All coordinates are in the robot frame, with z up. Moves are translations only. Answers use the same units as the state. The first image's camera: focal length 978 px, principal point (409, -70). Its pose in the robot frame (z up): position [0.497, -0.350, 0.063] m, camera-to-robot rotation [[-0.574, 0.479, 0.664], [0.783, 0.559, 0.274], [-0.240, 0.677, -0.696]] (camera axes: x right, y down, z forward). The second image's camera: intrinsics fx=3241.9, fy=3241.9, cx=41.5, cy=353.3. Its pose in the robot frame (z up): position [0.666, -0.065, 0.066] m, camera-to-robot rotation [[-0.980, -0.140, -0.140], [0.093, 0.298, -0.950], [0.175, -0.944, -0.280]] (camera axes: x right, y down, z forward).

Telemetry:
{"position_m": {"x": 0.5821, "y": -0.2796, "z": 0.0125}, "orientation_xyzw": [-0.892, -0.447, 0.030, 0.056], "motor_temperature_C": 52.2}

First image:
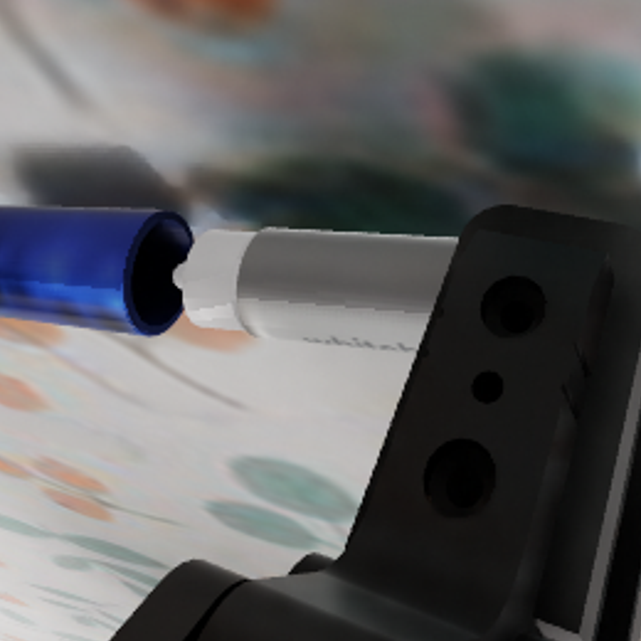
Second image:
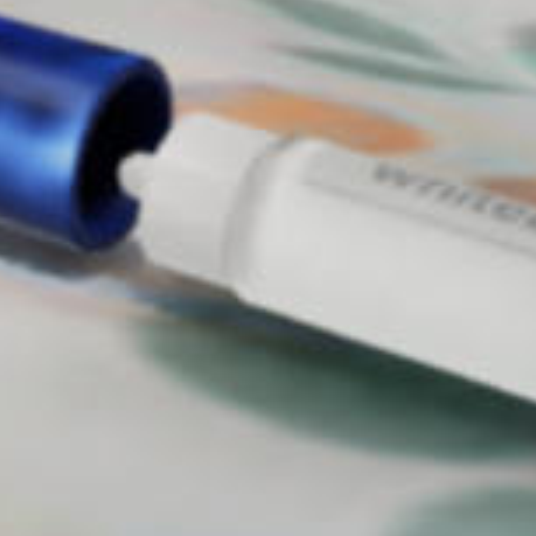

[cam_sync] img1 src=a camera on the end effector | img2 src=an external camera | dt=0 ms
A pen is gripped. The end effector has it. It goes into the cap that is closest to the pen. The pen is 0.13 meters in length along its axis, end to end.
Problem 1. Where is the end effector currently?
{"x": 0.5821, "y": -0.2796, "z": 0.0125}
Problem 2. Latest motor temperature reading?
52.2 C
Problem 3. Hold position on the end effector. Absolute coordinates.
{"x": 0.5821, "y": -0.2796, "z": 0.0125}
